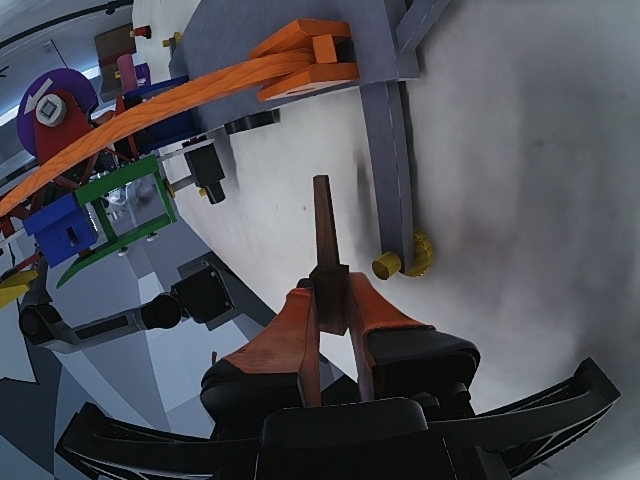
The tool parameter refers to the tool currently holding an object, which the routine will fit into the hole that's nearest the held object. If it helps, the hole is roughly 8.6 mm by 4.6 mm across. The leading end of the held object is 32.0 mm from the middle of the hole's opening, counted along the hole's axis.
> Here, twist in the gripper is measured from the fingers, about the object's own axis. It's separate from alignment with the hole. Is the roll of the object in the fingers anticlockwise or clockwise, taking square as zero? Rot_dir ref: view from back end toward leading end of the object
Anticlockwise

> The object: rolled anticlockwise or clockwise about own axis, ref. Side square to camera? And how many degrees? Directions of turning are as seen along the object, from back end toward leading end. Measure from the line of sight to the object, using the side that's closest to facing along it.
Hard to tell from this view: somewhere between 15° anticlockwise and 46° anticlockwise. A closer look or another angle would help.

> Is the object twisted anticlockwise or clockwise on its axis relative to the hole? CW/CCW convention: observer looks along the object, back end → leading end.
Anticlockwise

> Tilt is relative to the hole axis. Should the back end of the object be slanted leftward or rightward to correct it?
It should be slanted rightward.

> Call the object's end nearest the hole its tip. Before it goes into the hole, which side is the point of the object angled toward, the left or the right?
It's angled toward the right.

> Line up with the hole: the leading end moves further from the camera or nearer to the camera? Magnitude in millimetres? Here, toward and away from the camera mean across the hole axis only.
Unclear from this view: somewhere between 9.0 mm nearer and 8.0 mm further. A closer look or another angle would help.

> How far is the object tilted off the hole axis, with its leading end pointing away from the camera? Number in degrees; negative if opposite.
2

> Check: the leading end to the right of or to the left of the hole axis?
Right

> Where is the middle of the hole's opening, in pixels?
[299, 90]

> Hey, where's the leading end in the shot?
[320, 175]

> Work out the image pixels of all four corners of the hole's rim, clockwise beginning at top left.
[286, 93], [312, 87], [312, 88], [288, 94]

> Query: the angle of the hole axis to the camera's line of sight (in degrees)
85

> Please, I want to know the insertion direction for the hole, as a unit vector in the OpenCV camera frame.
[-0.21, -0.88, -0.44]

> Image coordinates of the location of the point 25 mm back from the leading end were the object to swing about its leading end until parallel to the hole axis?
[333, 235]

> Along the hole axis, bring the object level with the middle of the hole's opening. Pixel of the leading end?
[301, 90]

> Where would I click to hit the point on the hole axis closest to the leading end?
[319, 177]
